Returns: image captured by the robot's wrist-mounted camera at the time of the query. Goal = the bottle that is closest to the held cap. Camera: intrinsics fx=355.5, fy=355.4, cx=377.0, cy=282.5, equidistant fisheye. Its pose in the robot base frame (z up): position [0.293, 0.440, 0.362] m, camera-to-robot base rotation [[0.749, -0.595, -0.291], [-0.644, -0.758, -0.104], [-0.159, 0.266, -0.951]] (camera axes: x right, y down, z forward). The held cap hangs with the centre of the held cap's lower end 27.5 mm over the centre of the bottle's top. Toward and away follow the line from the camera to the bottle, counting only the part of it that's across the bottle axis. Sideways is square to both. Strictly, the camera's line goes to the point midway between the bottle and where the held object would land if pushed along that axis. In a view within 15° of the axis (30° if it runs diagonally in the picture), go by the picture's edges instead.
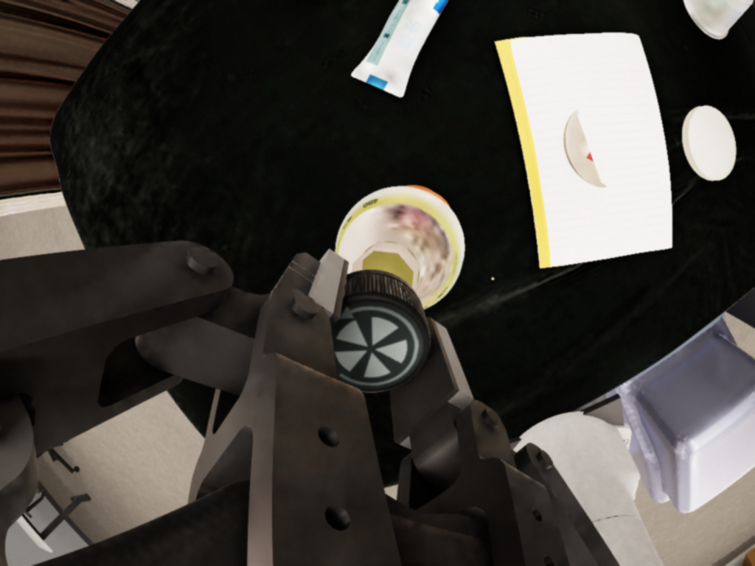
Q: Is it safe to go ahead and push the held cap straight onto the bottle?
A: Not yet. Swing the held cap's tail end 12° left, pivoting on its leading end. Move the held cap 2.1 mm left and 4.1 mm to the near side. Then guide it straight on.
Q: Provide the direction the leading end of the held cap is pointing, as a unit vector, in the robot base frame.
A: [-0.06, 0.21, -0.98]
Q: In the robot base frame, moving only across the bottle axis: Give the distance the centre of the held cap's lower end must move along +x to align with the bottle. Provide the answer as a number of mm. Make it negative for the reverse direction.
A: 2.9
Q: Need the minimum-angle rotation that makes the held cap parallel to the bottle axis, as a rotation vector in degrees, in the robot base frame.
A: [-12, -3, 0]
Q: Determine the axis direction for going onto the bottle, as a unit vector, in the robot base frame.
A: [0.00, 0.00, -1.00]
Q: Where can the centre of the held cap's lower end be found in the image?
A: [370, 319]
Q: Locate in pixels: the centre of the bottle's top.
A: [383, 280]
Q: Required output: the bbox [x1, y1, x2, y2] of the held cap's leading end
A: [317, 269, 423, 362]
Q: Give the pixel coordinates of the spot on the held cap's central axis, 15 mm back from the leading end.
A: [371, 346]
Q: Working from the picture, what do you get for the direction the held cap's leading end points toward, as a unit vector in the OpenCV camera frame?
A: [-0.02, -0.38, 0.92]
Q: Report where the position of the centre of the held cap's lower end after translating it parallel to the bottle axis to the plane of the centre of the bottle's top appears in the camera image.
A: [383, 292]
